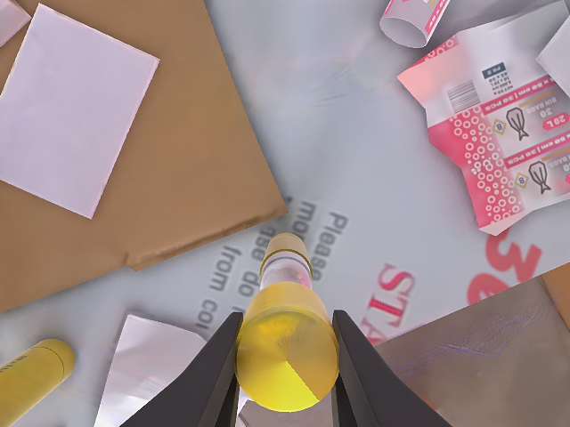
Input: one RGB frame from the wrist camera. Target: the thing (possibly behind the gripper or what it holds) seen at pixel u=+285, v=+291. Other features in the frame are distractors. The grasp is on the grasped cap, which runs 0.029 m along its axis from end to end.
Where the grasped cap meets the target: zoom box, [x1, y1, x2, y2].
[220, 220, 390, 390]
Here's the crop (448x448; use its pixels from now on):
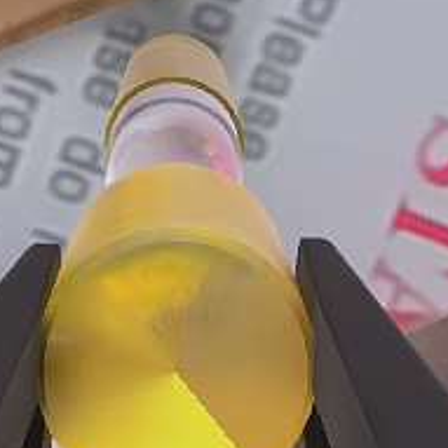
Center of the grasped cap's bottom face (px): (175, 271)
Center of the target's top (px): (173, 188)
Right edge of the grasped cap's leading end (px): (284, 271)
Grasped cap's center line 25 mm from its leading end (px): (175, 354)
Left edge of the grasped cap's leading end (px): (65, 271)
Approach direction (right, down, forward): [0.01, -0.06, 1.00]
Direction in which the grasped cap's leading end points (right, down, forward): [0.00, -0.03, 1.00]
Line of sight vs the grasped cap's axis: 17°
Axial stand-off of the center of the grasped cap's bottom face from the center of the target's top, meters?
Can't tell exactly from nearly end-on: about 0.0300 to 0.0470 m. A side view would help.
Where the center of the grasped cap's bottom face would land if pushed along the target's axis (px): (175, 198)
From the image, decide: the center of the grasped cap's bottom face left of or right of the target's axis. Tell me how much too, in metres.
Right, 0.0004 m
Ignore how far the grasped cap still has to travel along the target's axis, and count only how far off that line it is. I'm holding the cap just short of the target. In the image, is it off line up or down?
down
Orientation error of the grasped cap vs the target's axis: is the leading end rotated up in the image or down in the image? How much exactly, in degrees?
Down, 1°
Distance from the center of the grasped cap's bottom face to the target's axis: 0.0015 m
